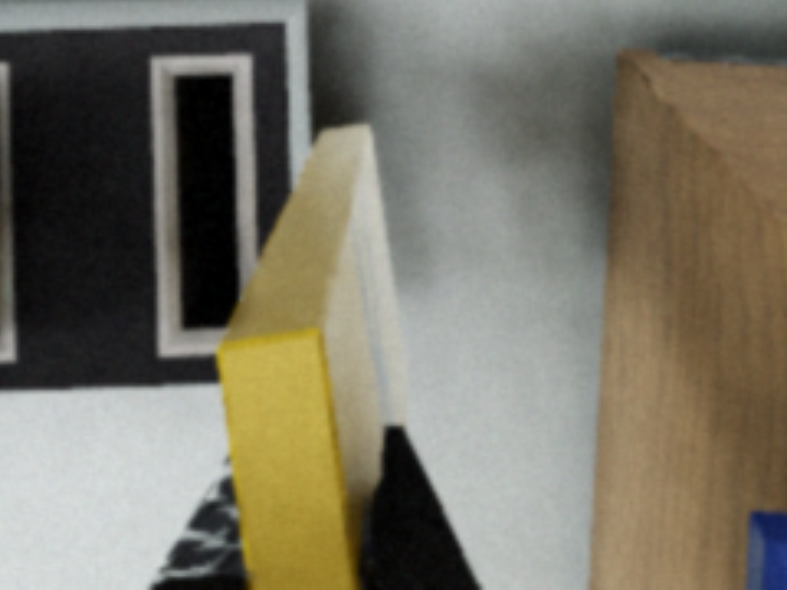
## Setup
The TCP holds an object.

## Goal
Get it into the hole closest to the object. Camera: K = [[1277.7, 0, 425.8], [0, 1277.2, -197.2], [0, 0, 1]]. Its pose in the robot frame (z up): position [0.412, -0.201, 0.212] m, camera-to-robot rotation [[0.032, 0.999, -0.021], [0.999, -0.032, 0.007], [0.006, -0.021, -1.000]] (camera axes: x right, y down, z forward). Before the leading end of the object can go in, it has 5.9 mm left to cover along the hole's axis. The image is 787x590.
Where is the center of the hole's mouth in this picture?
(205, 205)
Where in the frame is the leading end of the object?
(363, 253)
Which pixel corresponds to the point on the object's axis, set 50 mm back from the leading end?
(342, 382)
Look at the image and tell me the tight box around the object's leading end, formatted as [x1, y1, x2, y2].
[319, 122, 407, 387]
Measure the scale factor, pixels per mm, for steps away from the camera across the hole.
7.2
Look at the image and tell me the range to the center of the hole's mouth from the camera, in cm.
18.9 cm
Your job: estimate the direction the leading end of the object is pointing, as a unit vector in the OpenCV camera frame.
[-0.01, 0.10, 0.99]
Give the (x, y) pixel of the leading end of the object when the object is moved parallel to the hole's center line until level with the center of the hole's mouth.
(364, 239)
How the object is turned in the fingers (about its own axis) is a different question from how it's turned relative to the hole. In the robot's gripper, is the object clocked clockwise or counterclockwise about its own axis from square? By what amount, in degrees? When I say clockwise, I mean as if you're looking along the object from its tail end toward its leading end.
Counterclockwise, 7°
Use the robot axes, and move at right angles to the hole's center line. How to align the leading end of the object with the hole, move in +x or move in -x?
-x
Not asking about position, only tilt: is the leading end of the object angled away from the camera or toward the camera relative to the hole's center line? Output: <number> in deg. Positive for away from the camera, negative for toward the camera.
5
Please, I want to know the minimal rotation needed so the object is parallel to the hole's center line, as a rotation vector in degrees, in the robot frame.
[0, 5, 0]
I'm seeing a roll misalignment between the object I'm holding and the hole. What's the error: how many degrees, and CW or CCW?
7° CCW
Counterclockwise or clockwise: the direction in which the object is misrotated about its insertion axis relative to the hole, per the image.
counterclockwise
